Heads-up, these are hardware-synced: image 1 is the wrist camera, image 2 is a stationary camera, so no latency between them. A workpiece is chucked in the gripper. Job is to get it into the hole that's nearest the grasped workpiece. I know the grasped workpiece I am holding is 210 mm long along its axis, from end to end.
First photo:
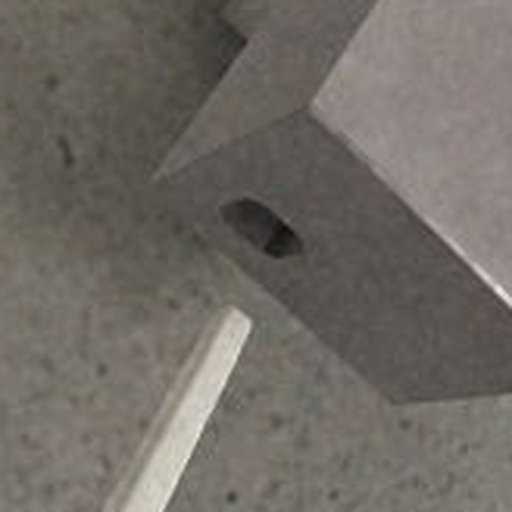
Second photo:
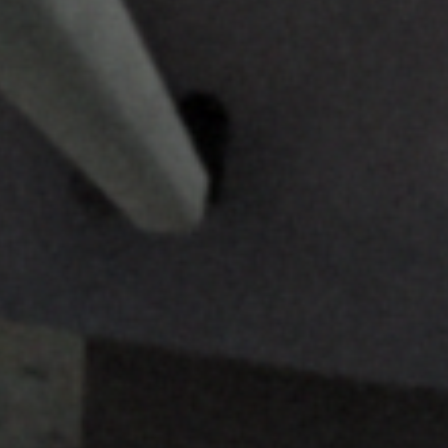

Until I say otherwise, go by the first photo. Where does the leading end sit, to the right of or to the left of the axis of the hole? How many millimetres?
Right, 3.2 mm

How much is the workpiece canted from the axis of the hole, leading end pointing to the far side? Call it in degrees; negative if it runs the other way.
+16

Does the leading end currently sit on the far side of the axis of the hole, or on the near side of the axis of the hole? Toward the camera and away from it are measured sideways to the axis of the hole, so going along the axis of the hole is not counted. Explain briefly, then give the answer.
The first photo: leading end at (235, 315), hole at (262, 229)
The second photo: leading end at (171, 199), hole at (148, 153)
Let g be the gap along the axis, d the offset away from the first photo's camera, and s the offset to the right in the first photo
s ≈ 3.2 mm
In the first photo it looks 11.4 mm out along the axis: 0.9 g + 0.45 d = 11.4
In the second photo it looks 2.9 mm across the axis (down is positive): 0.99 d - 0.16 s = 2.9
Solving: g = 10.9 mm, d = 3.4 mm
Answer: Far side

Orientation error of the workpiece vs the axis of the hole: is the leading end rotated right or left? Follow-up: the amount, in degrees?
Left, 4 deg
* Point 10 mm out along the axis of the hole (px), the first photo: (224, 286)
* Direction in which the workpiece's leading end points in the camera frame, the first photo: [0.45, -0.75, 0.48]
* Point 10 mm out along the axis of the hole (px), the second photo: (115, 154)
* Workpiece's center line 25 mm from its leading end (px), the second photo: (72, 62)
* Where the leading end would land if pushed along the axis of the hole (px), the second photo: (201, 191)
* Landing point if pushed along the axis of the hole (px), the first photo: (276, 252)

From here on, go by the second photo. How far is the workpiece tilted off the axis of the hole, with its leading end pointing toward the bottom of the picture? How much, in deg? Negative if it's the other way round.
+16

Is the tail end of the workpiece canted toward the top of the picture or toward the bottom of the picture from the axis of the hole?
Up
